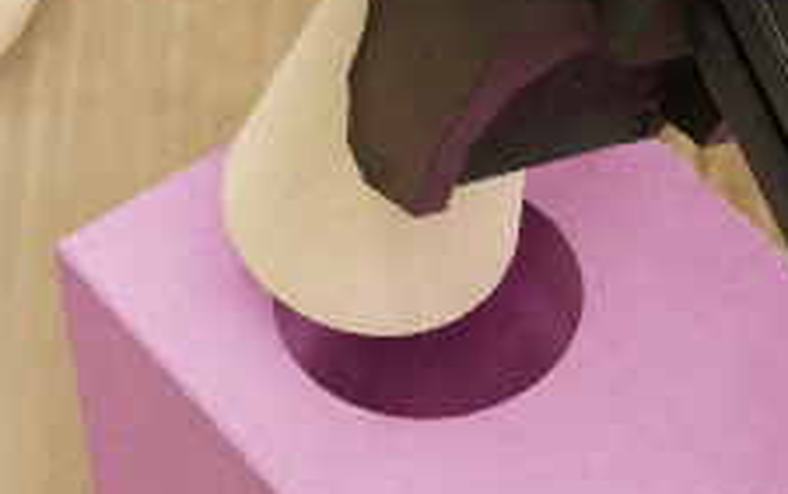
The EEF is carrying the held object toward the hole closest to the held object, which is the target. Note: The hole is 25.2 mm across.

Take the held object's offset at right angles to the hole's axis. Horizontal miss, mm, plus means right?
-4.3 mm
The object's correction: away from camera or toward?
Toward the camera.
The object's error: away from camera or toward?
Away from the camera.
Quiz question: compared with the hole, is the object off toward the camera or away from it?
Away from it
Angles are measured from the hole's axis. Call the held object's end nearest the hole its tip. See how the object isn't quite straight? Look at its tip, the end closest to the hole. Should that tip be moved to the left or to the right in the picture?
Right
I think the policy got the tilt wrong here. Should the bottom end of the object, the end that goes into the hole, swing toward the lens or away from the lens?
toward
